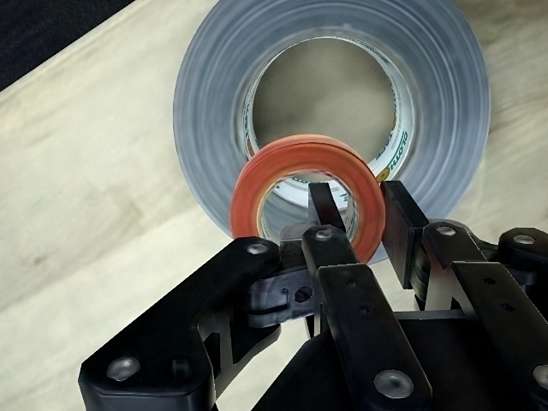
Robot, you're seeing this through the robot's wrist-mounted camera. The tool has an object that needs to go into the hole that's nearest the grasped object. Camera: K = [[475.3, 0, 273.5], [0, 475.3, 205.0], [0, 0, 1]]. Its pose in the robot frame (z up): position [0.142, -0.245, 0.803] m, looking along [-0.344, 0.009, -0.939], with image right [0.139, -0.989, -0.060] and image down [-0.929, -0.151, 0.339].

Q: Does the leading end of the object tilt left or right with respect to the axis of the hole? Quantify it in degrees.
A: left, 4 deg
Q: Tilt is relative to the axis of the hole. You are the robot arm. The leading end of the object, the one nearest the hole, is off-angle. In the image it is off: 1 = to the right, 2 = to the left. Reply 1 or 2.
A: 2
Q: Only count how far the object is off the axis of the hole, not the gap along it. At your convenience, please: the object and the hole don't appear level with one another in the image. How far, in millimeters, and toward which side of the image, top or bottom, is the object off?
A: Toward the bottom, 22 mm
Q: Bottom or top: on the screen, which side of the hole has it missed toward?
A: bottom
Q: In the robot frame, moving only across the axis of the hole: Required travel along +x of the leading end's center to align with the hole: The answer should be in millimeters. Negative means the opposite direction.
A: 23
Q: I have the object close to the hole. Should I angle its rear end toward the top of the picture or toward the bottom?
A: Bottom
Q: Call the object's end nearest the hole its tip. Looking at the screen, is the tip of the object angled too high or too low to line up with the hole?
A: Too low
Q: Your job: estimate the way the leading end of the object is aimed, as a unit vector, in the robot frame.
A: [-0.07, 0.06, -1.00]
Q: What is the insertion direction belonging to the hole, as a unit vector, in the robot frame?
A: [0.00, 0.00, -1.00]
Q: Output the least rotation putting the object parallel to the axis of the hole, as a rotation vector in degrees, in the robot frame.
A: [-4, -4, 0]
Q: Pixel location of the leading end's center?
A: (305, 204)
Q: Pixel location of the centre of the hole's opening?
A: (326, 127)
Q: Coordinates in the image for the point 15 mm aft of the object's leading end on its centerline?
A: (308, 216)
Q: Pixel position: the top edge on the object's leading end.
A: (306, 132)
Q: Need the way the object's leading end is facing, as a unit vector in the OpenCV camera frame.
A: [-0.01, -0.28, 0.96]
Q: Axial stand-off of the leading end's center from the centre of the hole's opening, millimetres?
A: Can't tell exactly from nearly end-on: probably 23 to 45 mm. A look from the side would settle it.
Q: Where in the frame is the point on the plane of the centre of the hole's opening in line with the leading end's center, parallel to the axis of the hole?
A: (305, 175)
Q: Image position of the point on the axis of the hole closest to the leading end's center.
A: (331, 147)
